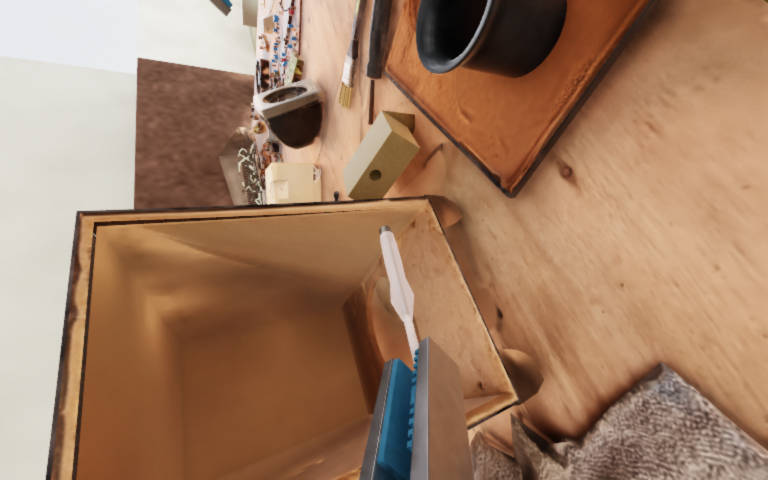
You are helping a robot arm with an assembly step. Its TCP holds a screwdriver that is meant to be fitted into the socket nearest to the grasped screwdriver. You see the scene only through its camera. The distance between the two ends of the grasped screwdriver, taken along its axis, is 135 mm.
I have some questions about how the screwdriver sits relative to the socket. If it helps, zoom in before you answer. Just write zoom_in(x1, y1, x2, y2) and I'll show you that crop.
zoom_in(320, 130, 460, 270)
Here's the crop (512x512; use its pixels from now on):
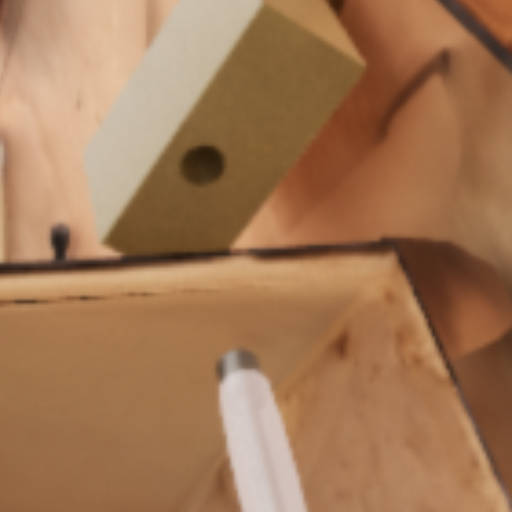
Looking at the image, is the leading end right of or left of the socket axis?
Left
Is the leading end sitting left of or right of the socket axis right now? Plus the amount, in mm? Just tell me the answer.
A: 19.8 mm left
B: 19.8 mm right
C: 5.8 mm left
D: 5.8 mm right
C
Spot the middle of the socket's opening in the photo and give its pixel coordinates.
(202, 165)
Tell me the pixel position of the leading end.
(237, 364)
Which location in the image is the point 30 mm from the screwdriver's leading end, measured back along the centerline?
(264, 470)
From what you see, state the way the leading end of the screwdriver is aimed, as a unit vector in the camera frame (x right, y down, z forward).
[-0.16, -0.65, 0.74]
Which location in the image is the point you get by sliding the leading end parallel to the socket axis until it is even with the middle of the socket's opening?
(180, 172)
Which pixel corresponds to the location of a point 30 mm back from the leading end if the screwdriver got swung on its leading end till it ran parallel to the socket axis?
(269, 472)
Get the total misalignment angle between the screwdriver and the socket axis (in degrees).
2°
